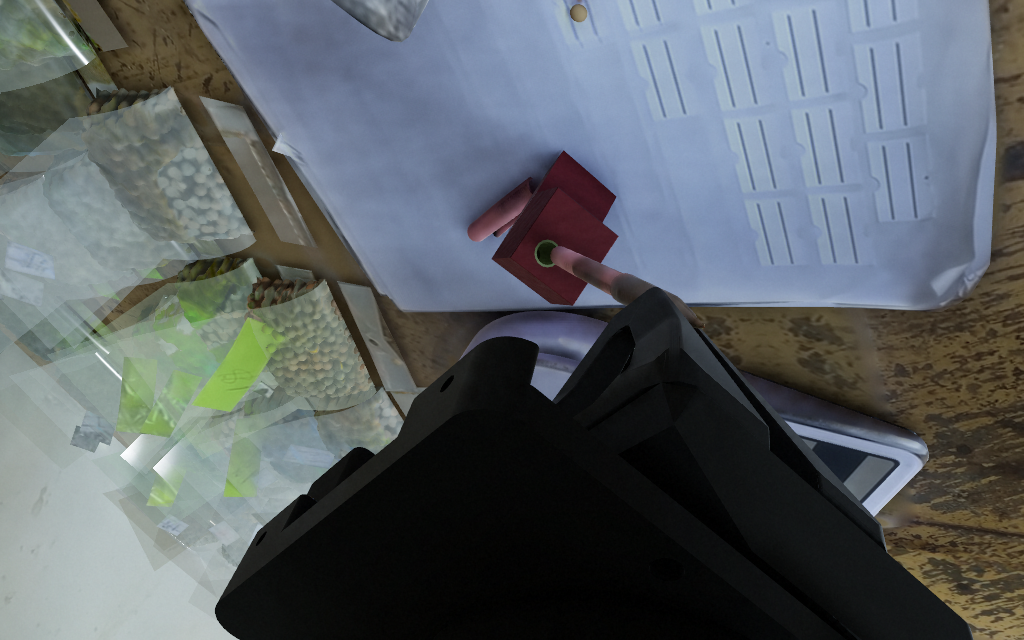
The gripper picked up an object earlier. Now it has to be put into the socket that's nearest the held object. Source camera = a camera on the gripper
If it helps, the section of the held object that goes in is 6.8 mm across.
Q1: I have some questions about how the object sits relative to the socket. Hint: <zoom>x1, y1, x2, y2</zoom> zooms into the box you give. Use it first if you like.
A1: <zoom>510, 210, 610, 310</zoom>
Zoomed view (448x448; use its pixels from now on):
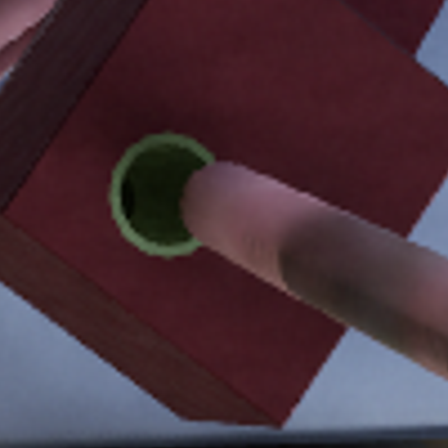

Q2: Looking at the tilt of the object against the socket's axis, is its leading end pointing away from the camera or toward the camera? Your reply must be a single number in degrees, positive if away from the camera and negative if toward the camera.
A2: 8

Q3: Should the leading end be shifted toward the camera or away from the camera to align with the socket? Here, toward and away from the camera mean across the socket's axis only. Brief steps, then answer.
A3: Leading end at (218, 202), socket at (168, 194)
Gap along the axis ≈ 3.0 mm
Pushed straight in, it lands at (204, 203)
Its miss has a component of 35.8 px away from the camera
Scale that way ≈ 11.73 px/mm
Offset = 35.8 / 11.73 = 3.1 mm
Answer: toward

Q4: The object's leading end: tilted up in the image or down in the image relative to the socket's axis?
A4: up
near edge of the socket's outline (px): (119, 198)
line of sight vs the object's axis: 16 deg
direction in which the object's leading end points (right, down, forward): [-0.19, -0.20, 0.96]
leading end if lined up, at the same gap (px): (181, 193)
